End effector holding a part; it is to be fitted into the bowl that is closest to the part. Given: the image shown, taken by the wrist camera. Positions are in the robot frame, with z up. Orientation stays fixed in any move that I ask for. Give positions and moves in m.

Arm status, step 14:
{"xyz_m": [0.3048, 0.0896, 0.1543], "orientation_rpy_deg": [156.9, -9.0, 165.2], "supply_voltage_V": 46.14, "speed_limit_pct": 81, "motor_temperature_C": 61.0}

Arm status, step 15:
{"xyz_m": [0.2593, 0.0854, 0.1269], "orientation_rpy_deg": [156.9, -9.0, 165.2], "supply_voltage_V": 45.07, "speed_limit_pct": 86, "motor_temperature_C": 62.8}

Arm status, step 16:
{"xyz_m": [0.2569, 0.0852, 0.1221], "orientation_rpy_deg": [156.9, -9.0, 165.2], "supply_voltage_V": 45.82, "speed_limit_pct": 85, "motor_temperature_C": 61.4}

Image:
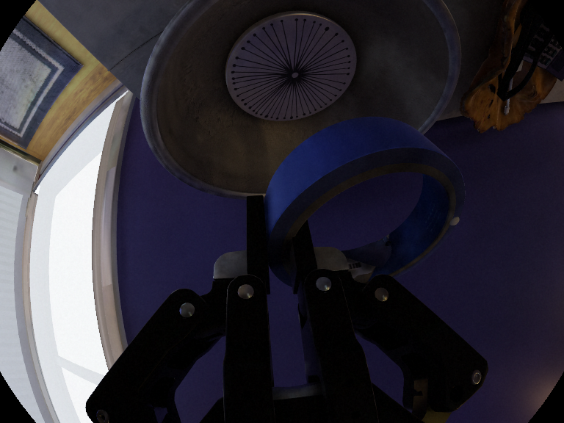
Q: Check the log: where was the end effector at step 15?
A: [0.2593, 0.0854, 0.1269]

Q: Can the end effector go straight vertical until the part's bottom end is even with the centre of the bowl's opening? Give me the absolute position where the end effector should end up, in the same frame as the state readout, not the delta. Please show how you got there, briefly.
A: Now at [0.2569, 0.0852, 0.1221]
Move by [0.0000, 0.0000, -0.0522]
x: 0.2569 + 0.0000 = 0.2569
y: 0.0852 + 0.0000 = 0.0852
z: 0.1221 - 0.0522 = 0.0699
Answer: [0.2569, 0.0852, 0.0699]
